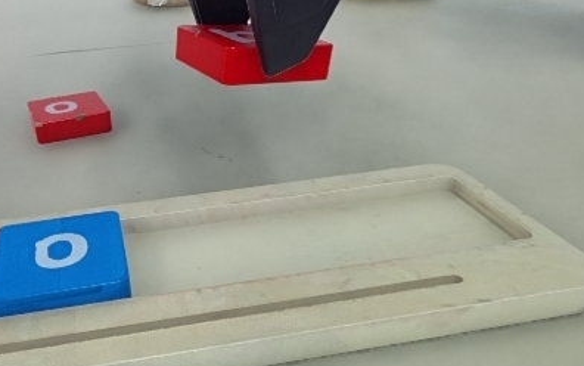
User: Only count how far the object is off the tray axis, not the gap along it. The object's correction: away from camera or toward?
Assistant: Toward the camera.
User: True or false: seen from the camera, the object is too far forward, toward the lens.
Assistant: False
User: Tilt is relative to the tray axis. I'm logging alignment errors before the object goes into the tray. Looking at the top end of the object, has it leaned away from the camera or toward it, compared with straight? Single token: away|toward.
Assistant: away
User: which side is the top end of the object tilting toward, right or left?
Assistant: right
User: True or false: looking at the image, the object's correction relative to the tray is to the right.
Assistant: True
